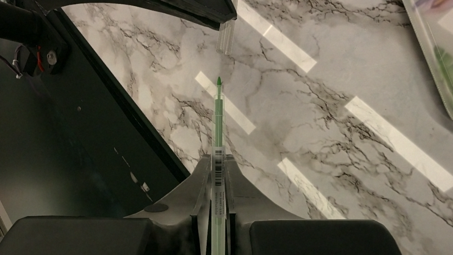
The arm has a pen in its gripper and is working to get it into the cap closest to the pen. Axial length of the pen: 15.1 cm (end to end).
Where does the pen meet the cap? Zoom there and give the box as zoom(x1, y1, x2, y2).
zoom(170, 20, 270, 120)
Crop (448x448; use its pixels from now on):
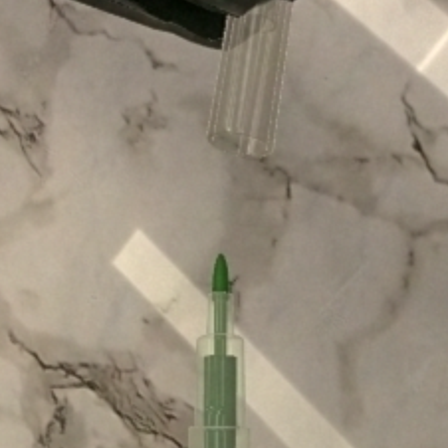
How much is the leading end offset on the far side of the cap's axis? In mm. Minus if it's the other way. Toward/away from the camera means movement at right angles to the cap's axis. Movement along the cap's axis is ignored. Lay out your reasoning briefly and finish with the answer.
Leading end at [220, 252], cap at [239, 144]
Gap along the axis ≈ 16.7 mm
Pushed straight in, it lands at [237, 145]
Its miss has a component of 0.8 px to the far side
Scale that way ≈ 2.19 px/mm
Offset = 0.8 / 2.19 = 0.4 mm
Answer: 0.4
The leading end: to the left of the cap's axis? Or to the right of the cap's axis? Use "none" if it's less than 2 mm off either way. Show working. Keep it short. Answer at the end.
Leading end at [220, 252], cap at [239, 144]
Gap along the axis ≈ 16.7 mm
Pushed straight in, it lands at [237, 145]
Its miss has a component of 2.4 px left
Scale that way ≈ 6.51 px/mm
Offset = 2.4 / 6.51 = 0.4 mm
Answer: none
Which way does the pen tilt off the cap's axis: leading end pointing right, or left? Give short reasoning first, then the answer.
Leading end at [220, 252]
20 mm back along its center line: [220, 382]
If it were straight, that would be at [201, 380]
The difference has a component of 18.8 px right
At about 6.46 px/mm, that's 18.8 / 6.46 = 2.9 mm
Its rear end leans asin(2.9 / 20) = 8° that way, so its leading end points left
Answer: Left
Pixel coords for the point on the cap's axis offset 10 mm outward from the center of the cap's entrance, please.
[230, 209]
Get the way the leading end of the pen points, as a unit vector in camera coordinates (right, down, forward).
[0.01, -1.00, -0.05]
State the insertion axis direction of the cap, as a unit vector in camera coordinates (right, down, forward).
[0.15, -0.99, -0.02]
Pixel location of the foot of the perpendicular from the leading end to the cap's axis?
[223, 252]
